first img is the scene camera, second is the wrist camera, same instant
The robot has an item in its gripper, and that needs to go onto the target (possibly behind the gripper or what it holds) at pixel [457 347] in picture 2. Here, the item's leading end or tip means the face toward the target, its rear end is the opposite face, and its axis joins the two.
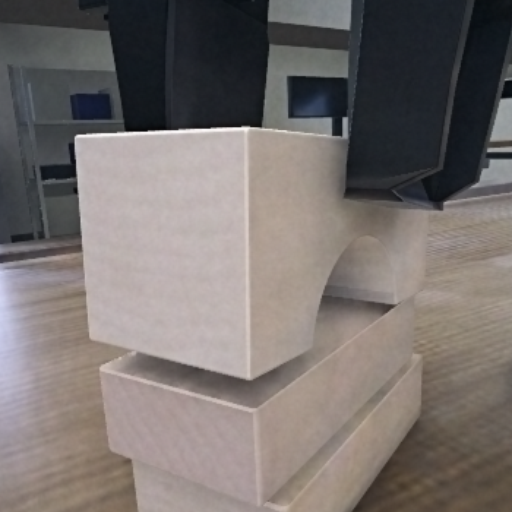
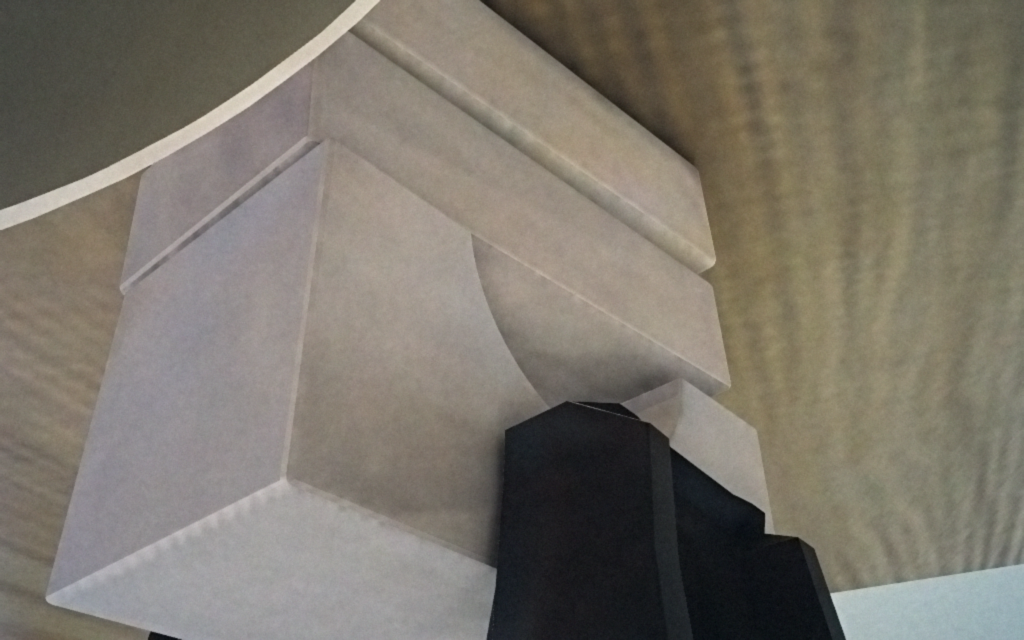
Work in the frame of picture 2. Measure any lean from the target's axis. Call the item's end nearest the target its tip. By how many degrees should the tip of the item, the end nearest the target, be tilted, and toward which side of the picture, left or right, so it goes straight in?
3° to the left
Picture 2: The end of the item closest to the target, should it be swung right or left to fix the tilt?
It should be swung left.
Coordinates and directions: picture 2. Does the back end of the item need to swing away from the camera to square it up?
Yes
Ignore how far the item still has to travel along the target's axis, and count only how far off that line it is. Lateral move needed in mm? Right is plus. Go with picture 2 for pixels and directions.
-1.6 mm
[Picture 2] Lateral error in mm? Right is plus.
1.6 mm
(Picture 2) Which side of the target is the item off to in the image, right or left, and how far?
Right, 1.6 mm
